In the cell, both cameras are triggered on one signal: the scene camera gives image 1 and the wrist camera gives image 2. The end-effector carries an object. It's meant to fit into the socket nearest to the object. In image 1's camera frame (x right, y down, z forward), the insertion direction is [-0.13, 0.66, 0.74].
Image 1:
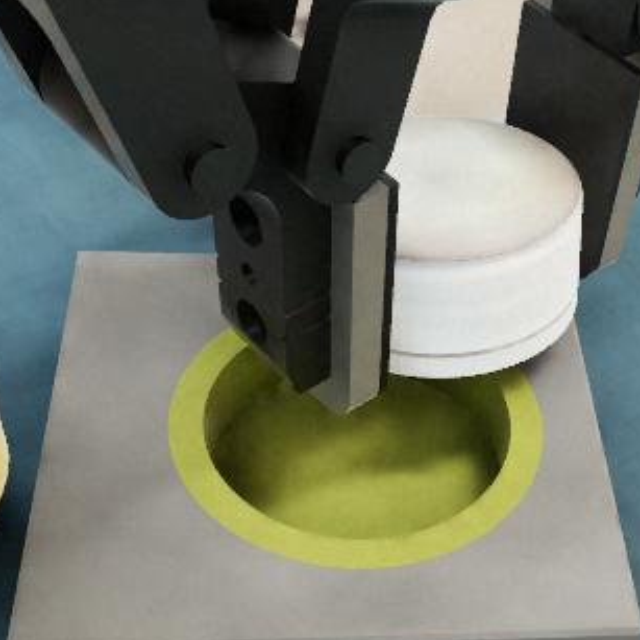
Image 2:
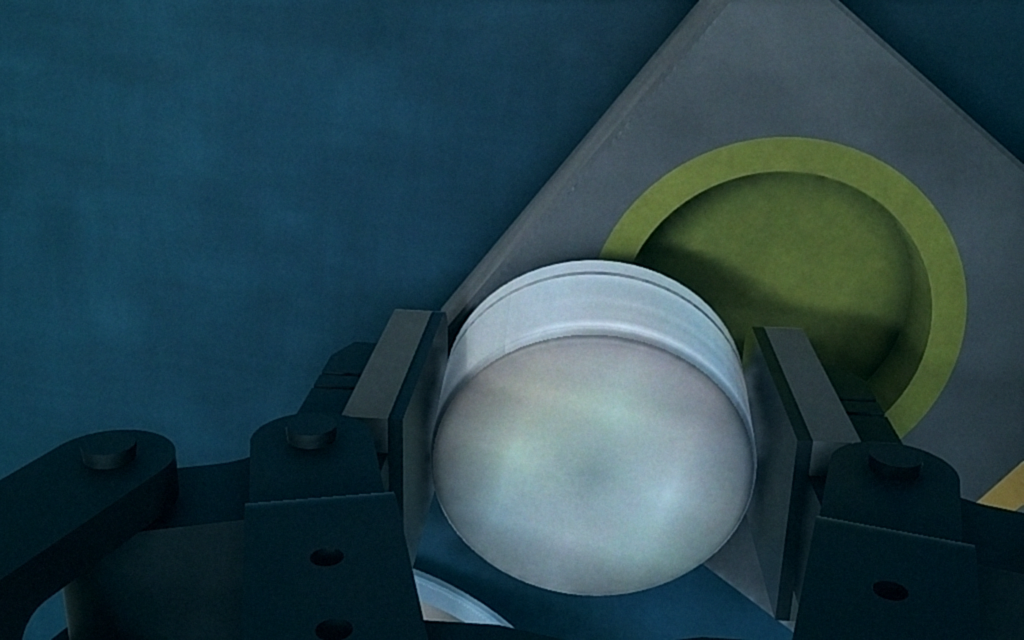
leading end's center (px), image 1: (440, 291)
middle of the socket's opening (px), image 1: (359, 417)
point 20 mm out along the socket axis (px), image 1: (364, 307)
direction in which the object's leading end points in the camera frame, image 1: [-0.03, 0.74, 0.68]
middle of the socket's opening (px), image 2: (773, 322)
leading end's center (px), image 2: (593, 393)
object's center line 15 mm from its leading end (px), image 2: (591, 457)
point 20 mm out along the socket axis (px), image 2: (796, 382)
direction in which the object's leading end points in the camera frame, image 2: [0.07, -0.48, 0.87]
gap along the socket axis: 3.0 mm
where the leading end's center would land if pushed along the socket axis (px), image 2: (593, 384)
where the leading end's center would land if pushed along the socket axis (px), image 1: (438, 307)
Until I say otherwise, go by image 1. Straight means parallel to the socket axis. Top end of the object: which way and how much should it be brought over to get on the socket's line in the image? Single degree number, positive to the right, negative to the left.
5°
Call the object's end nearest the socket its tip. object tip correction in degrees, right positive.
-5
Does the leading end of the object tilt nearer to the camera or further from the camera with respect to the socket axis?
nearer
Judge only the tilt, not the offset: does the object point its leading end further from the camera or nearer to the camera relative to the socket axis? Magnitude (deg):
nearer, 6°
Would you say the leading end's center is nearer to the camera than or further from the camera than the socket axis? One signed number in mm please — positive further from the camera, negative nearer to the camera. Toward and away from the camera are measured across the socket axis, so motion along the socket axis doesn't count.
23.9
